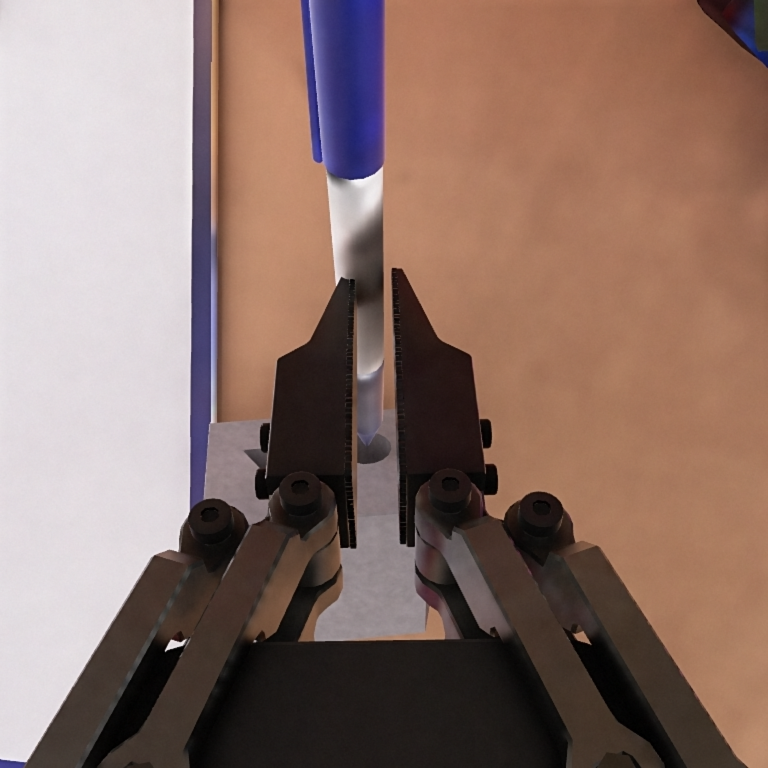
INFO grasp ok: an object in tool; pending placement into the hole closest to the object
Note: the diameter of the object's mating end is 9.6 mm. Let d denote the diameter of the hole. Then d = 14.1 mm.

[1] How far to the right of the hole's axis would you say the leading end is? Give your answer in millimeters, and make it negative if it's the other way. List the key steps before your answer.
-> Leading end at x=367, y=443, hole at x=366, y=447
Gap along the axis ≈ 1.5 mm
Pushed straight in, it lands at x=367, y=447
Its miss has a component of 0.9 px to the right
Scale that way ≈ 3.53 px/mm
Offset = 0.9 / 3.53 = 0.3 mm
Final answer: +0.3

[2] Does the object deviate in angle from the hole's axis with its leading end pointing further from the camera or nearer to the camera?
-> Further
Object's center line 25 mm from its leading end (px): x=365, y=401
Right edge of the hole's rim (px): x=391, y=446
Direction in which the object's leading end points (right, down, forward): [0.00, 0.49, 0.87]
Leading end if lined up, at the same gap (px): x=366, y=443
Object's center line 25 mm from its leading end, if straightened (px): x=364, y=370
